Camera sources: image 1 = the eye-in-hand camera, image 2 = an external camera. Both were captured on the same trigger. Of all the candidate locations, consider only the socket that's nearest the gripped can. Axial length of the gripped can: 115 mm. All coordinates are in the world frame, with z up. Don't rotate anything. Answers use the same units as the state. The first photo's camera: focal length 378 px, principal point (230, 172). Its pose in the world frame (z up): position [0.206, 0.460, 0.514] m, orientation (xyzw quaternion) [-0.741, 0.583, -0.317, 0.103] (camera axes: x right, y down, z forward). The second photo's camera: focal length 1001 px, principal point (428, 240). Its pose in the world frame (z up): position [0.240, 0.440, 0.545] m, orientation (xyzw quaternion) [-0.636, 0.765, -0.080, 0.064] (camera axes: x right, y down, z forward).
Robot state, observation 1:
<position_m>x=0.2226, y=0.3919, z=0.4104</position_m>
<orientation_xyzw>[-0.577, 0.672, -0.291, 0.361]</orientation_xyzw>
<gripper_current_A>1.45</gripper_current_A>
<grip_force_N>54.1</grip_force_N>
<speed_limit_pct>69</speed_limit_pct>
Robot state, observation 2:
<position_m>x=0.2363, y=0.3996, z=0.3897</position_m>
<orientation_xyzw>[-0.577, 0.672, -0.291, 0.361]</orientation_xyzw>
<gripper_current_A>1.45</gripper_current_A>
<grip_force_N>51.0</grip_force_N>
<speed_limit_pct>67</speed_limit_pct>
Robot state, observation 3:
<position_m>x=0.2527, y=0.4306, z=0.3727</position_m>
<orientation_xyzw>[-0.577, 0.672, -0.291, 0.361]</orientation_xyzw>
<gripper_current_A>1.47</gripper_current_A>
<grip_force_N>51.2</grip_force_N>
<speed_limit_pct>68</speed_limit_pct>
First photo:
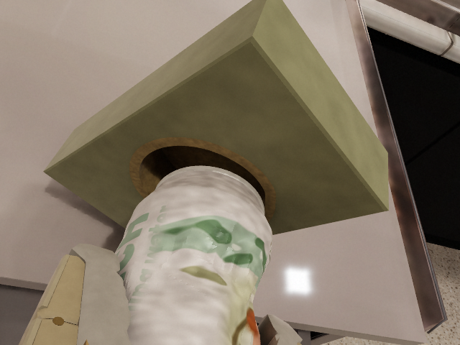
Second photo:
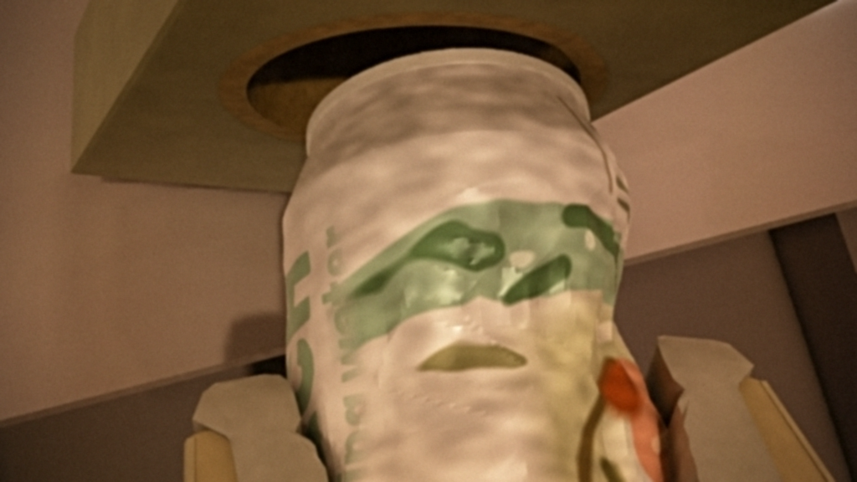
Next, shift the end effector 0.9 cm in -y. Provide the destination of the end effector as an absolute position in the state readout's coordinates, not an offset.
x=0.2527, y=0.4216, z=0.3727
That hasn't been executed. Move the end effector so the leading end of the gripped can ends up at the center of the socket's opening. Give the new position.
x=0.2614, y=0.4352, z=0.3718
